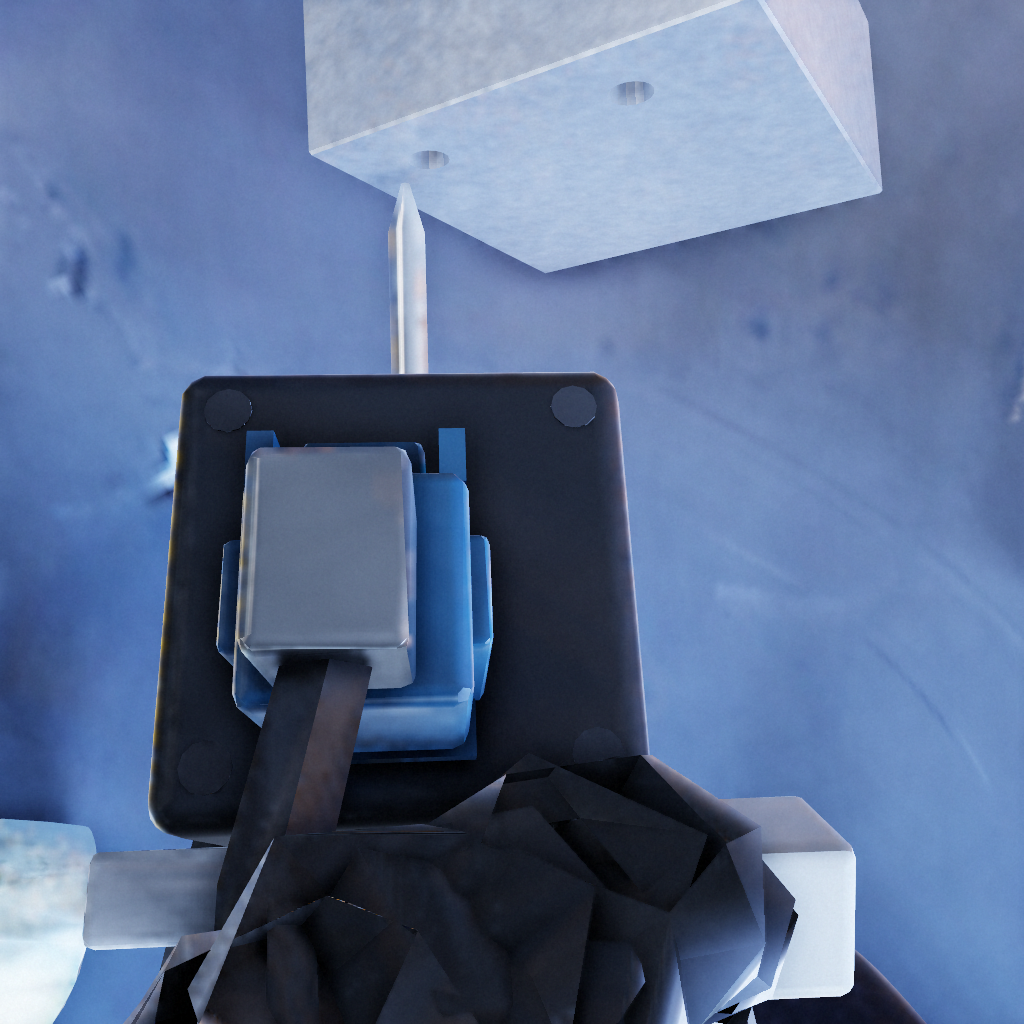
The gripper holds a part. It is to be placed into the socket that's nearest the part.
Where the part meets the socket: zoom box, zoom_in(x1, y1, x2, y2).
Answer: zoom_in(270, 60, 510, 300)
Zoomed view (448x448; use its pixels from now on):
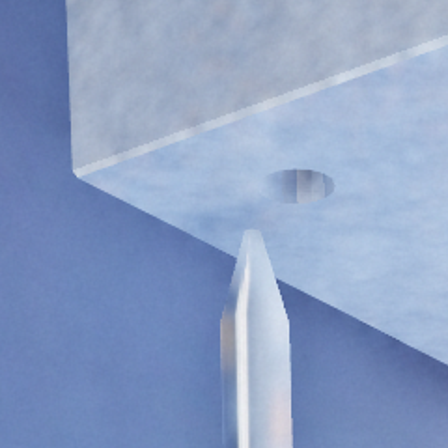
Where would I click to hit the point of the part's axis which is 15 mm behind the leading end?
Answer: [255, 401]
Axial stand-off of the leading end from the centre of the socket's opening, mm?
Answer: 2.6 mm
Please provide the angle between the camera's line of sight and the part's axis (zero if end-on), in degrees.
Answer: 69 degrees
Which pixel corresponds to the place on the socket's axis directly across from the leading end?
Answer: [297, 215]
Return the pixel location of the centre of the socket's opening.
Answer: [296, 186]
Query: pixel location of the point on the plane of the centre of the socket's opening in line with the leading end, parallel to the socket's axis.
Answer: [251, 203]
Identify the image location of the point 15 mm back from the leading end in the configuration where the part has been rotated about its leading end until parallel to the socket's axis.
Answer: [260, 399]
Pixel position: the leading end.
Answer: [252, 232]
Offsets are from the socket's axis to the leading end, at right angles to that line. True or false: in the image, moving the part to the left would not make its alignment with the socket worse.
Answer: False
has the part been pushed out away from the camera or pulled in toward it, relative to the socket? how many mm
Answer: pushed out away from the camera, 3.2 mm
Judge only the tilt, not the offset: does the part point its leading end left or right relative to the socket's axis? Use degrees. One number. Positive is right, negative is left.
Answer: 1
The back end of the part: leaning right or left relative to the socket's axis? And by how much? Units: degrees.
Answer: left, 1 degree
